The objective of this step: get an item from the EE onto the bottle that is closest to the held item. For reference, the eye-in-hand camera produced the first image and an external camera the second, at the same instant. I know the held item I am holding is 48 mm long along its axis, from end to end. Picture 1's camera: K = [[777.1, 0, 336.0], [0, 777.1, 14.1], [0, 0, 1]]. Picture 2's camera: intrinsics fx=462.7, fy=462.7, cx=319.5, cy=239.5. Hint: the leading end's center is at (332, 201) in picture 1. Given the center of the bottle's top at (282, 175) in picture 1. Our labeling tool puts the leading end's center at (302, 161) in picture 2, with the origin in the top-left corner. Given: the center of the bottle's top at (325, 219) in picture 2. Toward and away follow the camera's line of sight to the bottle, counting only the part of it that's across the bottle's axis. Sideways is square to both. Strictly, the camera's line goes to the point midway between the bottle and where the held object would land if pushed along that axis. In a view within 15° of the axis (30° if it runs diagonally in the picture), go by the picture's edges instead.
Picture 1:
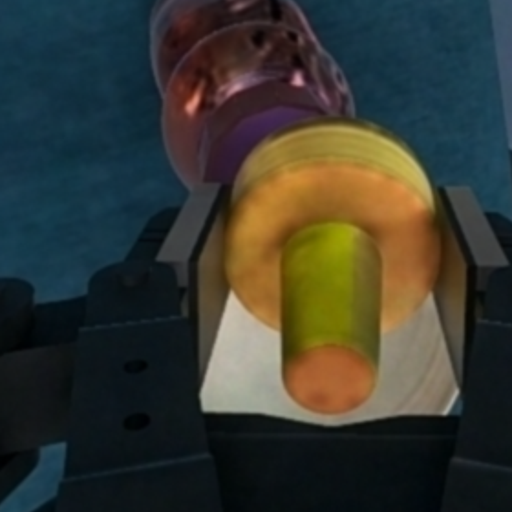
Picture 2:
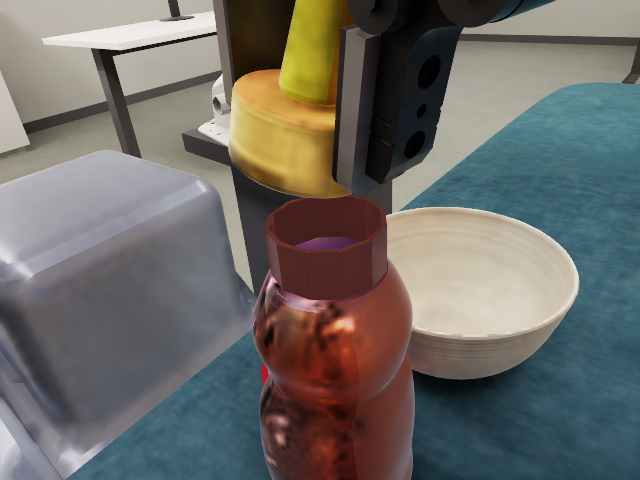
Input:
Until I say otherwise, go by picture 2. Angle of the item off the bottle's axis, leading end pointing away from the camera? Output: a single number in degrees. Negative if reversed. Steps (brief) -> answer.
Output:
If it were straight, the item would be seen about 69° from end-on
It's seen about 64° from end-on
Its back end leans 69 - 64 = 5° towards the camera, so its leading end points away from the camera
=> 5
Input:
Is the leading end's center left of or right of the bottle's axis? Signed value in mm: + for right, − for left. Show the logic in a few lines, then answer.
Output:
Leading end at (302, 161), bottle at (325, 219)
Gap along the axis ≈ 15.7 mm
Pushed straight on, it lands at (307, 211)
Its miss has a component of 17.7 px left
Scale that way ≈ 3.43 px/mm
Offset = 17.7 / 3.43 = 5.2 mm
=> -5.2
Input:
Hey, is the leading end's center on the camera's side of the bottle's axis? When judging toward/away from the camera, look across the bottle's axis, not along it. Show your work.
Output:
Picture 2: leading end at (302, 161), bottle at (325, 219)
Picture 1: leading end at (332, 201), bottle at (282, 175)
Let g be the gap along the axis, d the offset away from picture 2's camera, and s the offset to the right in picture 2
s ≈ -5.1 mm
In picture 2 it looks 16.6 mm out along the axis: 0.88 g + 0.48 d + 0.01 s = 16.6
In picture 1 it looks 8.9 mm out along the axis: 0.43 g + 0.77 d + 0.47 s = 8.9
Solving: g = 15.7 mm, d = 5.9 mm
=> no
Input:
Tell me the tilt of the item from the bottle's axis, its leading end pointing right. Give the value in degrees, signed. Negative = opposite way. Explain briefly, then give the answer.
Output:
Leading end at (302, 161)
30 mm back along its center line: (321, 51)
If it were straight, that would be at (290, 47)
The difference has a component of 30.5 px right
At about 4.1 px/mm, that's 30.5 / 4.1 = 7.4 mm
Its back end leans asin(7.4 / 30) = 14° that way, so its leading end points left
=> -14
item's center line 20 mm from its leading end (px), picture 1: (331, 262)
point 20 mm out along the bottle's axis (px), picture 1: (298, 215)
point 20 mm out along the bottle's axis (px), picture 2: (320, 152)
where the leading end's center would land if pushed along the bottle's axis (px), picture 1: (316, 171)
